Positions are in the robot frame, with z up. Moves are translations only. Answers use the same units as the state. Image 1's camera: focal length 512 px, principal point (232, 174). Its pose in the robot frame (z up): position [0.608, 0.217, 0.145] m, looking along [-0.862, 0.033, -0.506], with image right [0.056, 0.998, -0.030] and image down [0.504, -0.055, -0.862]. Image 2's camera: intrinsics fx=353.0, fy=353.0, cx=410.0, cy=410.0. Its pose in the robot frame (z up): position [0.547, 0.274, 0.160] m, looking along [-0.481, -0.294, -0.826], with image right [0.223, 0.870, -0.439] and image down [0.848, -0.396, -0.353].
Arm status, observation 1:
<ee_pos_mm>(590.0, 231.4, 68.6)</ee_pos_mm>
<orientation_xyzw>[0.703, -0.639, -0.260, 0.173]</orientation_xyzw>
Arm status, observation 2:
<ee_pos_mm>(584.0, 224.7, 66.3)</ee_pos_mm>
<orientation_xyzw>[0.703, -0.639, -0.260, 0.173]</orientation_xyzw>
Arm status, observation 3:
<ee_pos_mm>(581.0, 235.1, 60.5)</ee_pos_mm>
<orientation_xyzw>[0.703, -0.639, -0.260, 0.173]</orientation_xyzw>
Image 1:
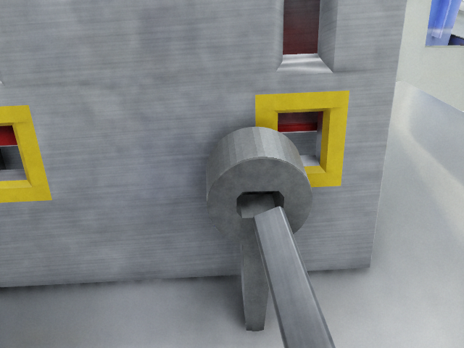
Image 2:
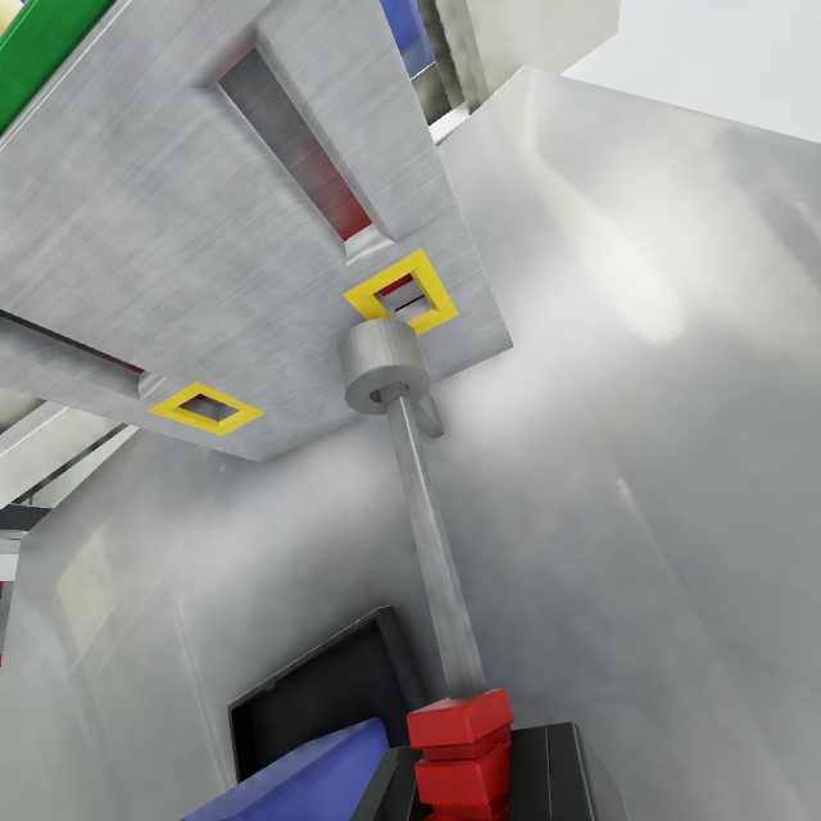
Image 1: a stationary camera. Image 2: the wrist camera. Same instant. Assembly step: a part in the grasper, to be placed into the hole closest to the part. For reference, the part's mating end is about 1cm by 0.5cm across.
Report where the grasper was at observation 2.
(584.0, 224.7, 66.3)
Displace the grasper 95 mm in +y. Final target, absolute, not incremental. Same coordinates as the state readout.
(581.0, 330.1, 60.5)
